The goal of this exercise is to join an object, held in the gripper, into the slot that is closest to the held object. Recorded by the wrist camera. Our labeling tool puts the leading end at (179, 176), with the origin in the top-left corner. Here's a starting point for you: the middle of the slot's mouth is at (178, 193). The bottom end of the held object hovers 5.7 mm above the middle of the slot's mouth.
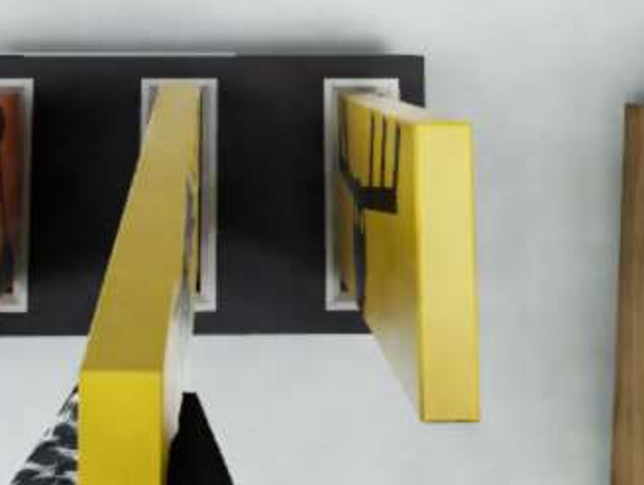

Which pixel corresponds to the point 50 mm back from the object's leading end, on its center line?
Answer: (157, 316)
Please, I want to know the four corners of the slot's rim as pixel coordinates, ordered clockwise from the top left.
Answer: (150, 88), (206, 88), (206, 300), (148, 301)
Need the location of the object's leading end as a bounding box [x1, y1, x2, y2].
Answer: [158, 82, 199, 268]
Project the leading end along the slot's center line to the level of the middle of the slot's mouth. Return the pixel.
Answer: (180, 172)
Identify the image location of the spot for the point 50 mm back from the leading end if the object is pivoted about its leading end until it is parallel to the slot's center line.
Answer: (165, 229)
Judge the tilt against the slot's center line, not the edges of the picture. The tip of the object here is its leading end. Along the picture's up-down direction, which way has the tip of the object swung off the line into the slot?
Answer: Upward
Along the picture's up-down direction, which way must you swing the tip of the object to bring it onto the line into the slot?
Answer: Downward
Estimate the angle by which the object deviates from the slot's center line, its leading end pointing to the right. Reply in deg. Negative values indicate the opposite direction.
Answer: 1
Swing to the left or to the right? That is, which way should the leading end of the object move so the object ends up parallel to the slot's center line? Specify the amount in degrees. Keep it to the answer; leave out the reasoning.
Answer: Left, 1 degree
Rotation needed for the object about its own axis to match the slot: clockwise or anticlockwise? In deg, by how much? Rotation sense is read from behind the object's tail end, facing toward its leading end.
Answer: Anticlockwise, 1 degree
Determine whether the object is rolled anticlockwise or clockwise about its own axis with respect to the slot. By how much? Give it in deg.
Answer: Clockwise, 1 degree
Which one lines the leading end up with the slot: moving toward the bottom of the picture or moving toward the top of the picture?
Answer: Down
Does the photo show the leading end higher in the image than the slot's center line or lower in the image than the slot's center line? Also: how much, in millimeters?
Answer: Higher, 3.7 mm
